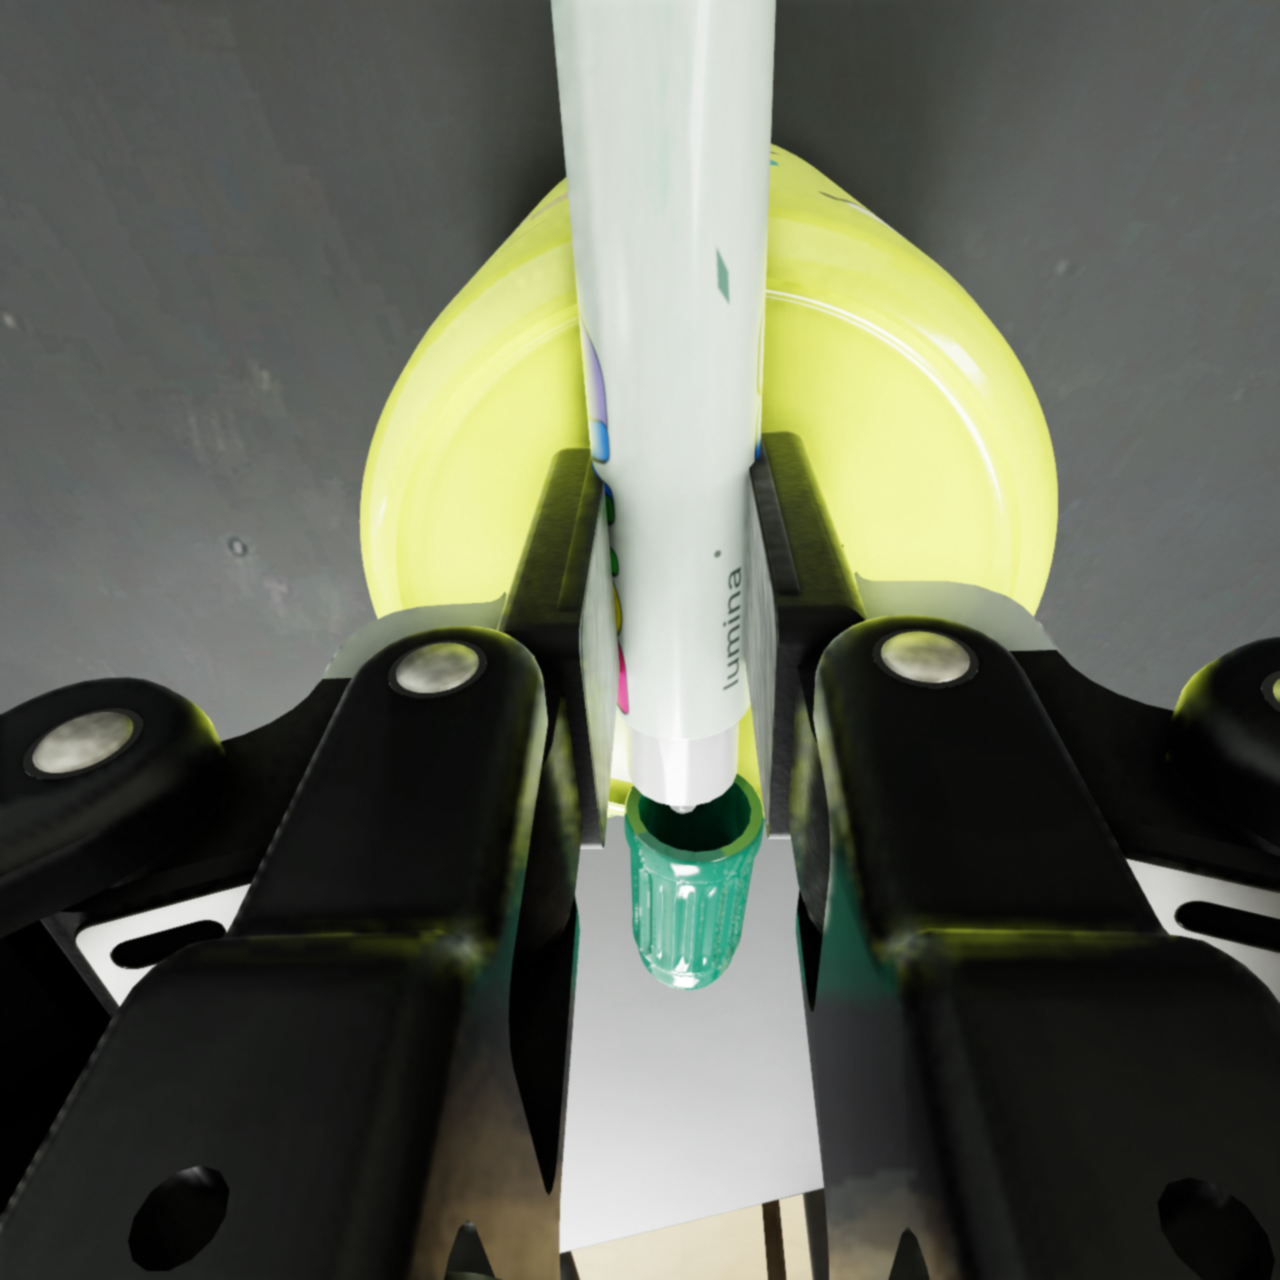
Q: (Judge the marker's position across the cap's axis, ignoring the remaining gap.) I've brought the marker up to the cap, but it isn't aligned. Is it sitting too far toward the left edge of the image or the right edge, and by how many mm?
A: The left edge, 1.4 mm

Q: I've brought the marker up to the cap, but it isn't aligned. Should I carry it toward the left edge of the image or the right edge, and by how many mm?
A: The right edge, 1.4 mm

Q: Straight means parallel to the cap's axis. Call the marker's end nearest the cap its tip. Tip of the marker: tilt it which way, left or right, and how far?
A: 3° to the left

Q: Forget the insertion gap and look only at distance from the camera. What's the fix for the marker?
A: Move it away from the camera.
